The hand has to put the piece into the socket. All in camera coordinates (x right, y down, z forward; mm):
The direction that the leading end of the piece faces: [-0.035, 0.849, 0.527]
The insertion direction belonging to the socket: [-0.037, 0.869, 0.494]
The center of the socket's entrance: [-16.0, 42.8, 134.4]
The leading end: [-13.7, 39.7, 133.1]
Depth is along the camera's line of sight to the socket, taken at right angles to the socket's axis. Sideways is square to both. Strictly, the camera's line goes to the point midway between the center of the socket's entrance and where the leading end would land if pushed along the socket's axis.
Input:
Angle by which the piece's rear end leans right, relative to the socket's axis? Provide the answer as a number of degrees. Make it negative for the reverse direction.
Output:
-0.4
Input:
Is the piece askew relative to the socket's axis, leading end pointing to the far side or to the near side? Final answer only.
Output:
far side
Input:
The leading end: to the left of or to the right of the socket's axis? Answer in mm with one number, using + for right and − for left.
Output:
2.2
